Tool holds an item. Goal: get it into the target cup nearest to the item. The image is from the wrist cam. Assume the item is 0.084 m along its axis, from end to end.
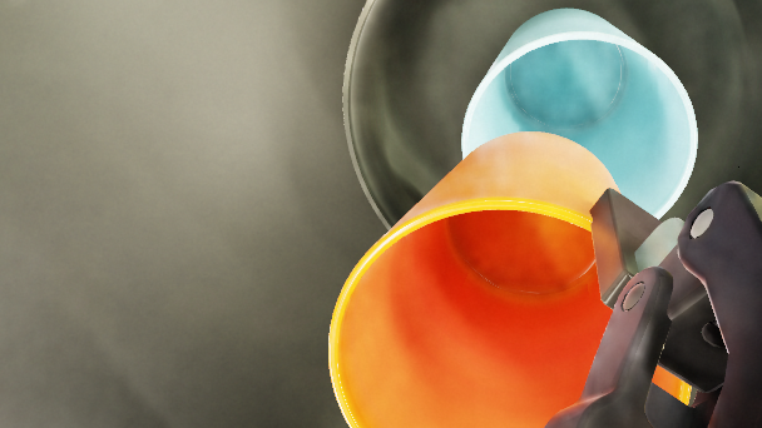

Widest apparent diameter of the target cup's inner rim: 222 px
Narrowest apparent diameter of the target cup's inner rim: 202 px

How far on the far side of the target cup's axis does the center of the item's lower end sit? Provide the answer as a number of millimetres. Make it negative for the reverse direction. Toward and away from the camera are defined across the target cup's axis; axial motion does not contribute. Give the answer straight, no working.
8.6
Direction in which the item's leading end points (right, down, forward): [0.11, -0.27, 0.96]

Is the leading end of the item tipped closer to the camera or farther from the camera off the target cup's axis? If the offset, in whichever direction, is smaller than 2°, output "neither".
Farther

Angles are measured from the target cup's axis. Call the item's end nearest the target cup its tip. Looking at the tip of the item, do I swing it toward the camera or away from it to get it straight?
Toward
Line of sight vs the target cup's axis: 23°
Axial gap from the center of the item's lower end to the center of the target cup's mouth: 30.4 mm
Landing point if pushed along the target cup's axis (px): [530, 174]
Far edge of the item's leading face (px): [541, 296]
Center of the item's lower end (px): [531, 215]

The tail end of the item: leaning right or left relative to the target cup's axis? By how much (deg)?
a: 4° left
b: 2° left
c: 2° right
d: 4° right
a
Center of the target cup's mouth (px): [579, 145]
